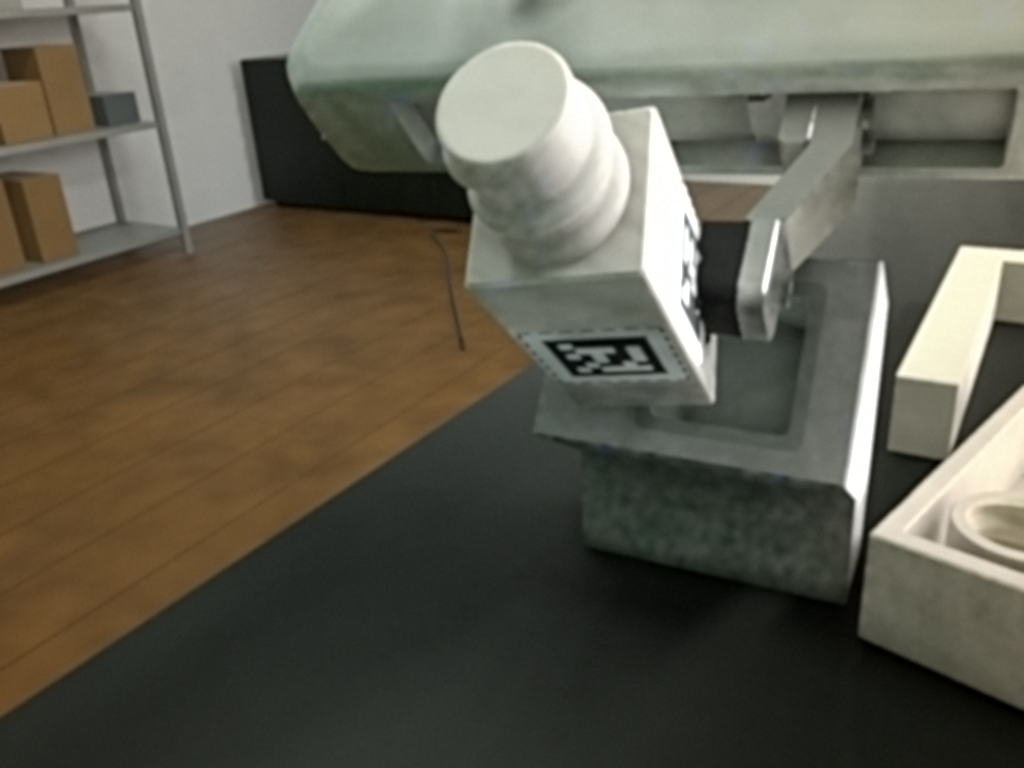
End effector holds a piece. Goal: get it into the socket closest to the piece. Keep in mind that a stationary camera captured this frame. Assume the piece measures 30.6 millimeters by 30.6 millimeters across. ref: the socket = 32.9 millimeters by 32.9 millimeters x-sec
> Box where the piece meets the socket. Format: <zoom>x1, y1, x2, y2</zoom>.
<zoom>350, 10, 870, 530</zoom>
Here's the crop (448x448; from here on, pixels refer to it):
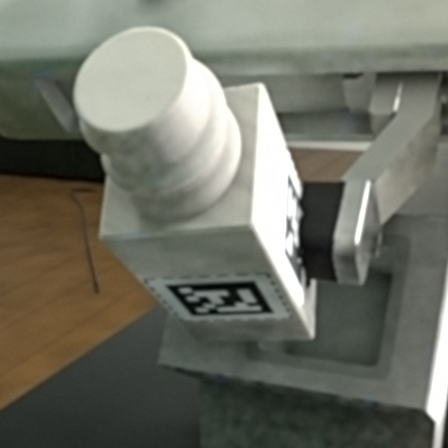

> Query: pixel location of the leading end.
[256, 286]

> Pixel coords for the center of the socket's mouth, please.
[325, 299]

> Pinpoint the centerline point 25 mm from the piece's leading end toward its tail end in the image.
[231, 245]

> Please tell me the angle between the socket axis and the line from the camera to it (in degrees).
16

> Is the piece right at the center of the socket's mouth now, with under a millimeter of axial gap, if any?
No

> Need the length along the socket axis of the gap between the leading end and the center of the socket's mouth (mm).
20.9

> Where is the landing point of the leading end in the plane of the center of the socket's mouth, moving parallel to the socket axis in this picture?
[276, 303]

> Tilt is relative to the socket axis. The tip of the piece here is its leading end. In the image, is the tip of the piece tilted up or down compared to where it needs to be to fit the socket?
down

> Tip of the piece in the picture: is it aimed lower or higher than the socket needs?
lower

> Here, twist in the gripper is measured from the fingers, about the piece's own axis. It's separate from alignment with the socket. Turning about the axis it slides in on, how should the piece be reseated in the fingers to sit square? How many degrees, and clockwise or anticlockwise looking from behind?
8 degrees clockwise

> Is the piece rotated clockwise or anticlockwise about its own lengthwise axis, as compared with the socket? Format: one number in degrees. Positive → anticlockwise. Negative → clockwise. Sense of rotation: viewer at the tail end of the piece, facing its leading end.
10

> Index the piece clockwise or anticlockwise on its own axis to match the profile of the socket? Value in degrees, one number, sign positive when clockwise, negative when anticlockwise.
10
